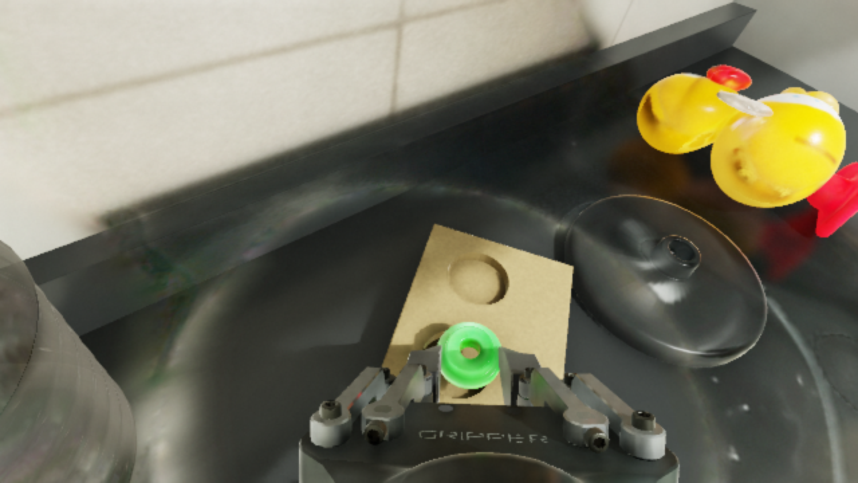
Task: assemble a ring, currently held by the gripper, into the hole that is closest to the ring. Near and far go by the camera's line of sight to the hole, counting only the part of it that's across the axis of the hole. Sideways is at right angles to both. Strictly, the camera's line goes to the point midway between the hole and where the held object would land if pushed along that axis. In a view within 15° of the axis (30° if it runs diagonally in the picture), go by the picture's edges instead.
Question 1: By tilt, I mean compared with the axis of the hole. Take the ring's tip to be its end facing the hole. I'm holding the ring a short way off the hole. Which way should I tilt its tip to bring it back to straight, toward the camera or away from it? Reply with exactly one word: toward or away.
toward
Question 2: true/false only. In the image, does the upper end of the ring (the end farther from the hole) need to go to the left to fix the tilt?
false
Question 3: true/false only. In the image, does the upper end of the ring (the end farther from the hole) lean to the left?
true
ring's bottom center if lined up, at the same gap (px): (461, 351)
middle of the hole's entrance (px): (456, 362)
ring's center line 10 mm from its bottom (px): (469, 350)
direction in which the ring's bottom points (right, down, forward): [0.04, 0.53, 0.85]
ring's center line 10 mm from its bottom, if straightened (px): (473, 347)
